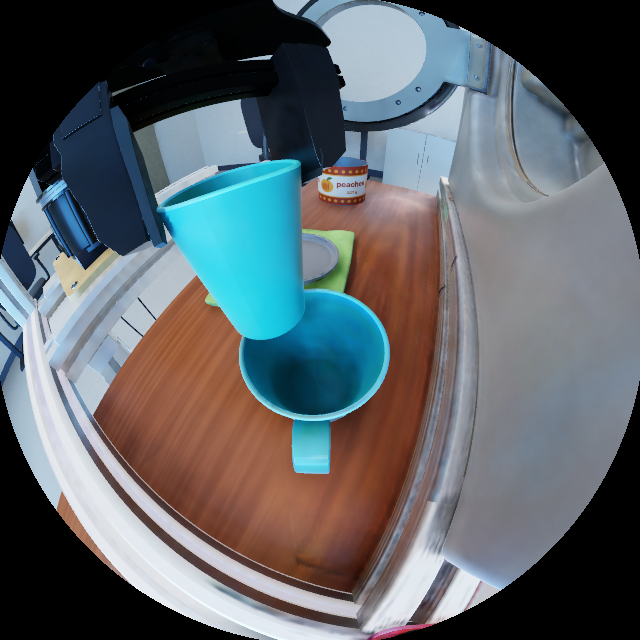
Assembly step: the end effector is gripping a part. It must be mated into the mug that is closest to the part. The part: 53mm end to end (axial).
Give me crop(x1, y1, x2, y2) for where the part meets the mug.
crop(130, 190, 470, 530)
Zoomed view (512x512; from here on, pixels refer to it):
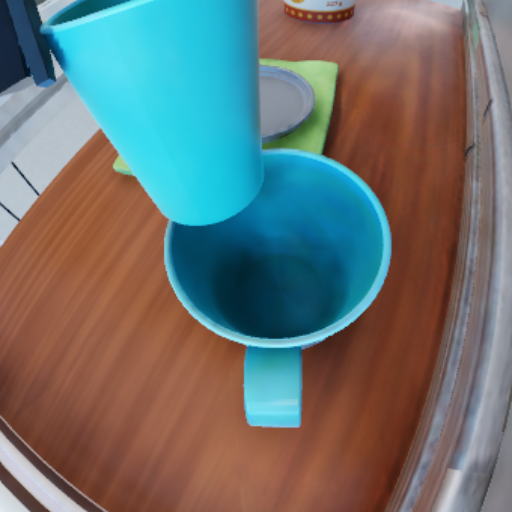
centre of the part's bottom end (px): (209, 182)
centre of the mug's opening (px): (276, 230)
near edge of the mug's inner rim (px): (306, 334)
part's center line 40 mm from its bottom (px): (161, 42)
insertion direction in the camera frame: [0.02, 0.60, 0.80]
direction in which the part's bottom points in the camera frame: [0.10, 0.67, 0.73]
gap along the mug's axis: 4.0 mm
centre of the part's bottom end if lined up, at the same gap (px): (275, 221)
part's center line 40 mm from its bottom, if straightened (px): (171, 47)
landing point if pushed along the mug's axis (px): (211, 192)
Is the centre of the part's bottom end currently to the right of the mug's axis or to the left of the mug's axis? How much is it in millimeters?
left, 14.3 mm
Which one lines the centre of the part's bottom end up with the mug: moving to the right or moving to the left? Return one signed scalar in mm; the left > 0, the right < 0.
-14.3
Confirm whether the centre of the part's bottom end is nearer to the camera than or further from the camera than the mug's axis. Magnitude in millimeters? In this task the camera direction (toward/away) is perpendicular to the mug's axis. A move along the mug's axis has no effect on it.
further, 16.3 mm
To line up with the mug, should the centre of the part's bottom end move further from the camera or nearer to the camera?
nearer
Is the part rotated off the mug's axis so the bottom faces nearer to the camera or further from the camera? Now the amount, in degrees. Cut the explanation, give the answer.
nearer, 6°
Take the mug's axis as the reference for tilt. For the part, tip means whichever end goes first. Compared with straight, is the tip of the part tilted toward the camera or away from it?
The tip is tilted 6° toward the camera.
